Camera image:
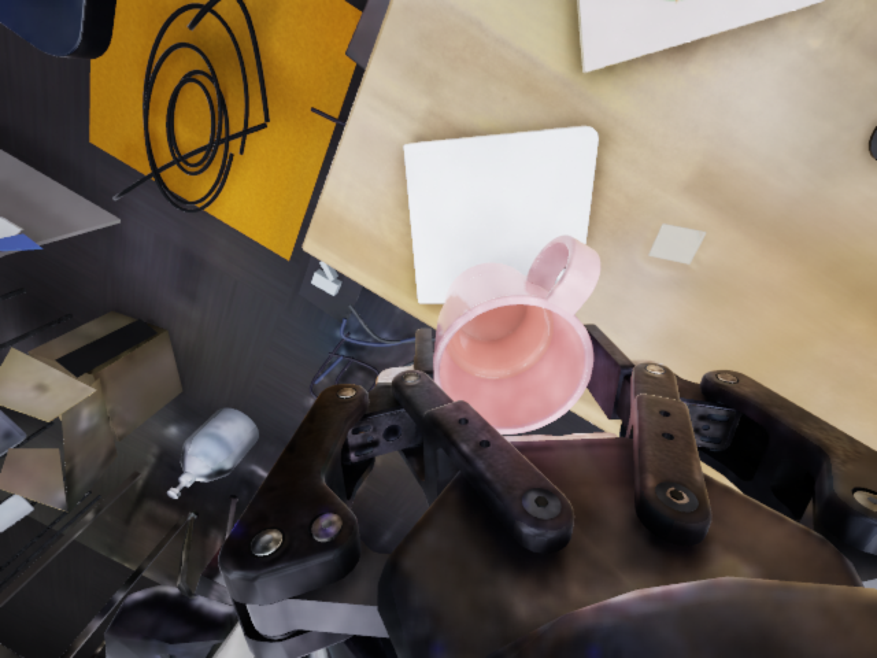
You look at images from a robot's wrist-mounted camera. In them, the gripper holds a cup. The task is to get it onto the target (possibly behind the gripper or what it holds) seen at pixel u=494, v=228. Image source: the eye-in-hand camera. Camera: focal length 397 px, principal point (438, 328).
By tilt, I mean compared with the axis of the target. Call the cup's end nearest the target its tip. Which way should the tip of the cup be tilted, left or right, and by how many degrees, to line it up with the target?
Right, 13.3 degrees
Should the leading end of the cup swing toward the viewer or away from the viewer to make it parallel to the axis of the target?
Toward
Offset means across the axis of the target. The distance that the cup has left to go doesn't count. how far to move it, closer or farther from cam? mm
closer, 33 mm
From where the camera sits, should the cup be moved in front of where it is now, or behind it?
in front
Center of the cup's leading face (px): (488, 304)
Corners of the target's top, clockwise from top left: (399, 141), (600, 125), (581, 306), (418, 303)
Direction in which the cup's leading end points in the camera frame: [-0.03, -0.45, 0.89]
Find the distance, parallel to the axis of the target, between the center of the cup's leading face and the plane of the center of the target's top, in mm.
Can't tell exactly at this size: probably 7 to 31 mm. A closer look would settle it.
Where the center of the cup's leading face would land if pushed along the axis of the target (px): (493, 285)
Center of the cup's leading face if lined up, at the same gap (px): (489, 242)
